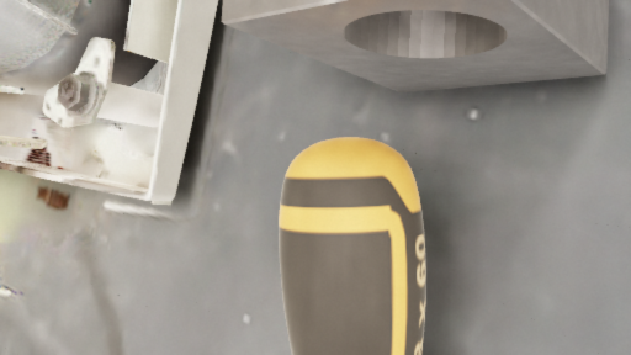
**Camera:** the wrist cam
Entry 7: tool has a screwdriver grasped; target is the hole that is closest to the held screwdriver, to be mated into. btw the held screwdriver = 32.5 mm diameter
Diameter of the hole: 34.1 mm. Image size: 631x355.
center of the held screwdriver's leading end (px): (346, 137)
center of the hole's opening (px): (423, 36)
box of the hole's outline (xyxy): [342, 10, 507, 58]
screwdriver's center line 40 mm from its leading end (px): (352, 315)
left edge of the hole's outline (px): (342, 34)
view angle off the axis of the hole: 73°
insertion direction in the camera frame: [0.06, -1.00, 0.08]
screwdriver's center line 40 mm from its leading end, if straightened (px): (336, 320)
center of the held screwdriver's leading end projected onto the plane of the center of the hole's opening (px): (352, 44)

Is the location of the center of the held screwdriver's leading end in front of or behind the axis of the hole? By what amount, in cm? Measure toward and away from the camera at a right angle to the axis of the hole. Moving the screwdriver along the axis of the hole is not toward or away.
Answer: behind, 0.77 cm

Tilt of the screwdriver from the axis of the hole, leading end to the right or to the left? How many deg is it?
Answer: left, 5°

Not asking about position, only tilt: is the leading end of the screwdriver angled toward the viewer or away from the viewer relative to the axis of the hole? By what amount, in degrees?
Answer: toward, 8°

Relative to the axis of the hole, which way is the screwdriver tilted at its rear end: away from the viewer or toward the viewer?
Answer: away
